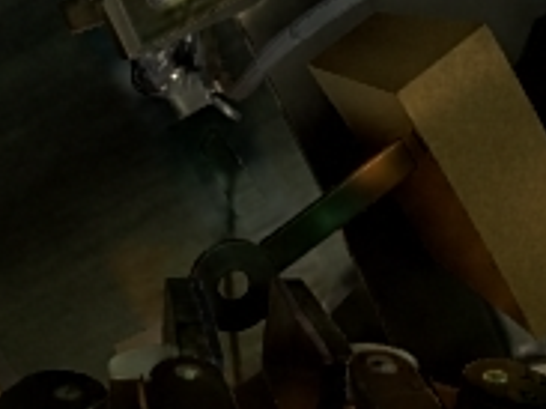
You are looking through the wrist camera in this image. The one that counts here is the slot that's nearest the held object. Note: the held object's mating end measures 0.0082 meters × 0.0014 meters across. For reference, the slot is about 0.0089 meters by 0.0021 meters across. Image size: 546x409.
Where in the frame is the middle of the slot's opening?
(419, 142)
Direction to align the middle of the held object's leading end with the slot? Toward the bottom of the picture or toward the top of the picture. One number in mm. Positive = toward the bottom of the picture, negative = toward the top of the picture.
0
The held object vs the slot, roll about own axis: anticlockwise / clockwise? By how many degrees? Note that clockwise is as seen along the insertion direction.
Hard to tell from this view: somewhere between 17° clockwise and 18° anticlockwise. A closer look or another angle would help.
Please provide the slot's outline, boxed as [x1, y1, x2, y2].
[407, 124, 431, 159]
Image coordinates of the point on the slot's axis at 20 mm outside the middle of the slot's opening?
(342, 202)
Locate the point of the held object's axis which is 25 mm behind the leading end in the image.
(314, 226)
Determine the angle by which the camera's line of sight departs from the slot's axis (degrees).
77
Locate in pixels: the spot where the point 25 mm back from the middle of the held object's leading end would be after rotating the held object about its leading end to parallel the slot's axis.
(314, 225)
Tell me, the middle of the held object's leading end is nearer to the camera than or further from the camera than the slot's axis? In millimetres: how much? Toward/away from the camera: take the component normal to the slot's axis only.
Hard to tell from this view: probably between 1 mm further and 13 mm further. A closer look or another angle would help.
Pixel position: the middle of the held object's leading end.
(410, 151)
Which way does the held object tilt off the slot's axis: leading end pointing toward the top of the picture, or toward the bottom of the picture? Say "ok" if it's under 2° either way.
ok
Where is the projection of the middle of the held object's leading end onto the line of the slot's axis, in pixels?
(412, 148)
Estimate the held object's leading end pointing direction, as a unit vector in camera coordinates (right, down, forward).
[0.79, -0.60, -0.14]
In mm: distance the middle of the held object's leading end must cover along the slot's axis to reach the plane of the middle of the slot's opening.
2 mm
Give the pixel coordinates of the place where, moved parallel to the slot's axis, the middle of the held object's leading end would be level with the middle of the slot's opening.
(417, 146)
